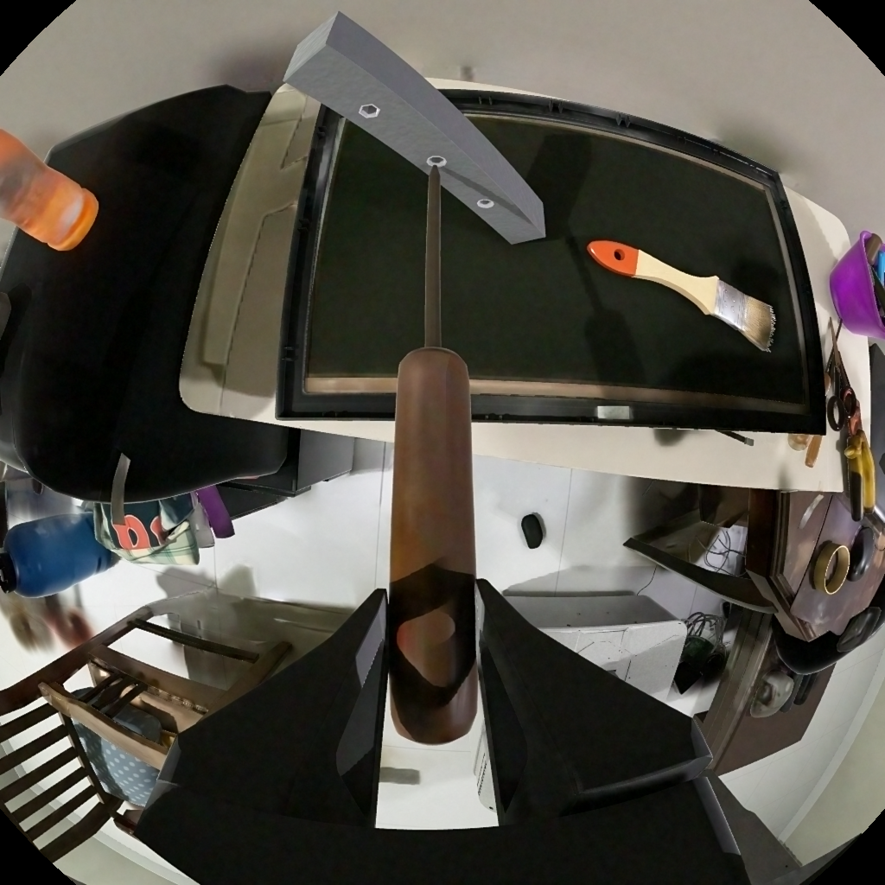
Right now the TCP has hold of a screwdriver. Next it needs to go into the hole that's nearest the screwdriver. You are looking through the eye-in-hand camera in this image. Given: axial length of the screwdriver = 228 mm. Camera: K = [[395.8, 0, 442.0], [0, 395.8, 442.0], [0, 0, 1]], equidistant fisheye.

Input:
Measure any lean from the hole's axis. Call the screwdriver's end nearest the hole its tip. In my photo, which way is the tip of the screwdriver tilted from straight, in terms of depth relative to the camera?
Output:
Away from the camera

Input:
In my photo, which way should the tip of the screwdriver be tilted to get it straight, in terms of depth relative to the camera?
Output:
Toward the camera

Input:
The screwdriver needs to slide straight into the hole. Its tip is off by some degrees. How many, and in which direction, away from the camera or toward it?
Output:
15 degrees, away from the camera.

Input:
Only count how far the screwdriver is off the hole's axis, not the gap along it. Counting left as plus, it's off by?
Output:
0.7 mm

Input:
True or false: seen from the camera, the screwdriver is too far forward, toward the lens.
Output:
False

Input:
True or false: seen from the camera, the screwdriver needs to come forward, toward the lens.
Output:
True

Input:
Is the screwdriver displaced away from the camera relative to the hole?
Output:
Yes
